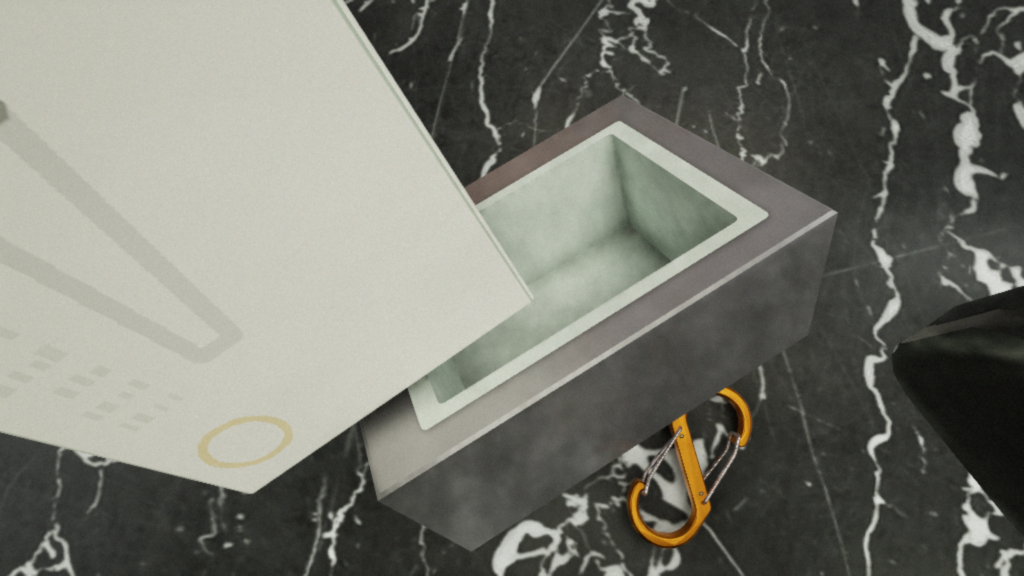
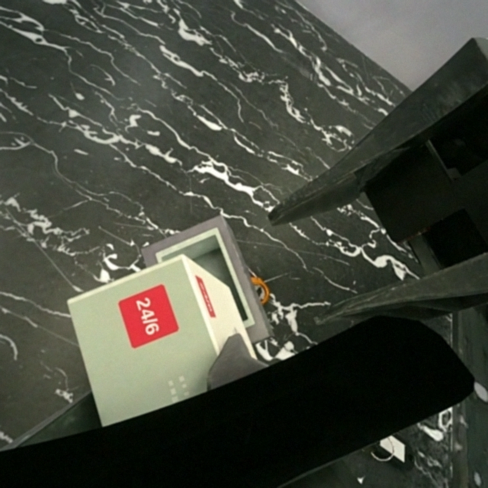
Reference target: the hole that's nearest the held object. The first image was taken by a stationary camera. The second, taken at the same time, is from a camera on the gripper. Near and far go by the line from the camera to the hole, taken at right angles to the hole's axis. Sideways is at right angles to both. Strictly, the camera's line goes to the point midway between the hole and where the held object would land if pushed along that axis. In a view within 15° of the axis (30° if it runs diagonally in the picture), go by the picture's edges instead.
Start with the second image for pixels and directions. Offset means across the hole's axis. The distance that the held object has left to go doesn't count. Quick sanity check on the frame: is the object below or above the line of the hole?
Below
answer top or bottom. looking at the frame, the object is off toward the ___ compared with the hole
bottom
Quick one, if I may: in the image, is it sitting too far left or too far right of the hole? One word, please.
right
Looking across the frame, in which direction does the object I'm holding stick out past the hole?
To the right.
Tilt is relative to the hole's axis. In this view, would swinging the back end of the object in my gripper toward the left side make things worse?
No
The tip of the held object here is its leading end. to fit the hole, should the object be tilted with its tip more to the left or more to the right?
right
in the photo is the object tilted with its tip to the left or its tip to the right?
left
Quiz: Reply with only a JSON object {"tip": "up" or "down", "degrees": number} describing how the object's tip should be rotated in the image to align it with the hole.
{"tip": "down", "degrees": 3}
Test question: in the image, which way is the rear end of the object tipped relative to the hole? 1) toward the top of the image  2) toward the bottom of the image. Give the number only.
2
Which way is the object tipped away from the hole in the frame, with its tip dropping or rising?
rising
